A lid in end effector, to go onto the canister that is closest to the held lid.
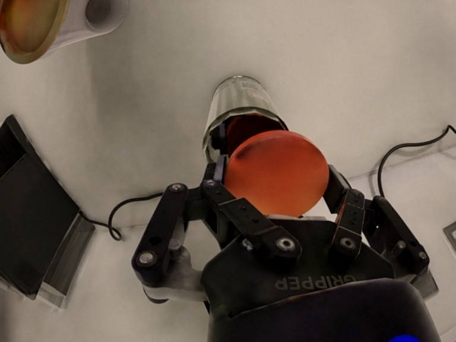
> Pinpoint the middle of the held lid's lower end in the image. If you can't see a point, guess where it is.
(276, 177)
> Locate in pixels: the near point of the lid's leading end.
(267, 131)
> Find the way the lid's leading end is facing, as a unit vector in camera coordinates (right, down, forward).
[0.05, -0.55, 0.84]
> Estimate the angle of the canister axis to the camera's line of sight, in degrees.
32
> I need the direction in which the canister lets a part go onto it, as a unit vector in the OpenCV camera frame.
[0.00, -0.59, 0.81]
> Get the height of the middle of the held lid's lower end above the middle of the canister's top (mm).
16.2
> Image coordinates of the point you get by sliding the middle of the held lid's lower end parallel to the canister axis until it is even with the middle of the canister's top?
(272, 165)
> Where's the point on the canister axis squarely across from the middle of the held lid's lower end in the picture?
(250, 167)
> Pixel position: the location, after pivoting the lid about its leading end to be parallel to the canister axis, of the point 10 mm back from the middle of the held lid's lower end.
(278, 186)
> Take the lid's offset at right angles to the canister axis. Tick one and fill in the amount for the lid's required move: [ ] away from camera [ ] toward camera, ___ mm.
Toward camera, 14.4 mm
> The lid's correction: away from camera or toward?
Toward the camera.
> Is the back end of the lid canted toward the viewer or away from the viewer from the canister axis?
toward
